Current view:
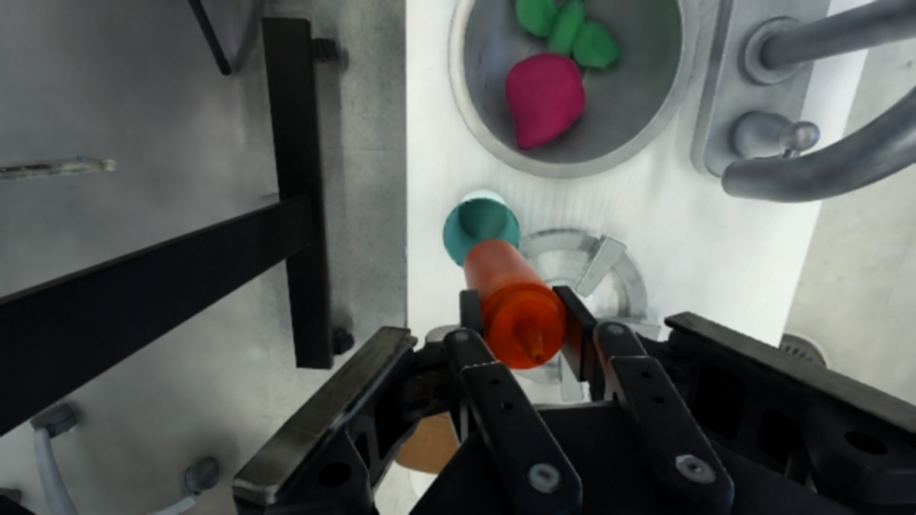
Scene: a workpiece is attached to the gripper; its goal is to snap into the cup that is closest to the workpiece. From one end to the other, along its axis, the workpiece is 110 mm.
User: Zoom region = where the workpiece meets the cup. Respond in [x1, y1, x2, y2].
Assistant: [390, 110, 640, 360]
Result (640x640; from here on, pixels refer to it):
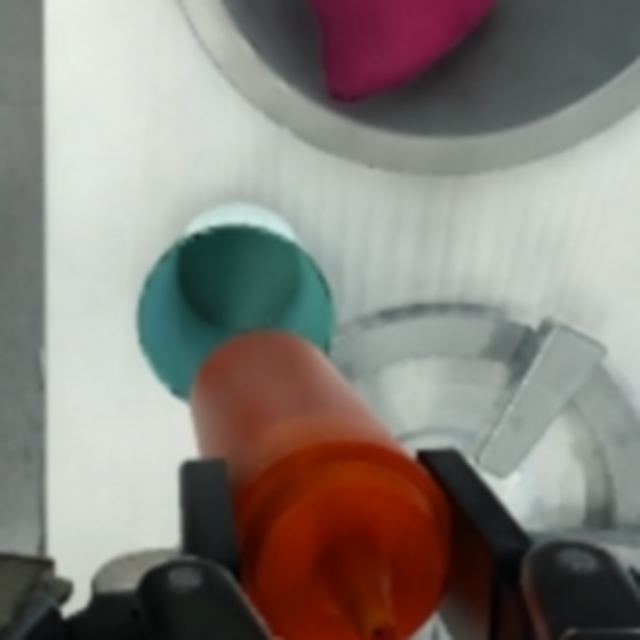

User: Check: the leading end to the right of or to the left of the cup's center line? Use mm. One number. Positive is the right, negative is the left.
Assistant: 6.9

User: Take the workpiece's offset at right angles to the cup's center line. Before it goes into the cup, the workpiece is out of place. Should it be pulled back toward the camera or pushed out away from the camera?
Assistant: Pulled back

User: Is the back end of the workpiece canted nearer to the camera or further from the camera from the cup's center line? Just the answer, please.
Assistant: Nearer

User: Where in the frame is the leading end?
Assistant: (264, 401)

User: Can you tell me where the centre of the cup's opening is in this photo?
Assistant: (235, 323)

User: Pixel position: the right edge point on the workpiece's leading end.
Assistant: (339, 400)

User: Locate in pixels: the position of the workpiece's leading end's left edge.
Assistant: (189, 403)

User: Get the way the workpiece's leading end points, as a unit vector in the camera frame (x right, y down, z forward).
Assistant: [-0.05, -0.24, 0.97]

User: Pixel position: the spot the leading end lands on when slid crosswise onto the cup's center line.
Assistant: (233, 344)

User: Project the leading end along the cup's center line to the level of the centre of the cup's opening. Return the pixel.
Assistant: (263, 377)
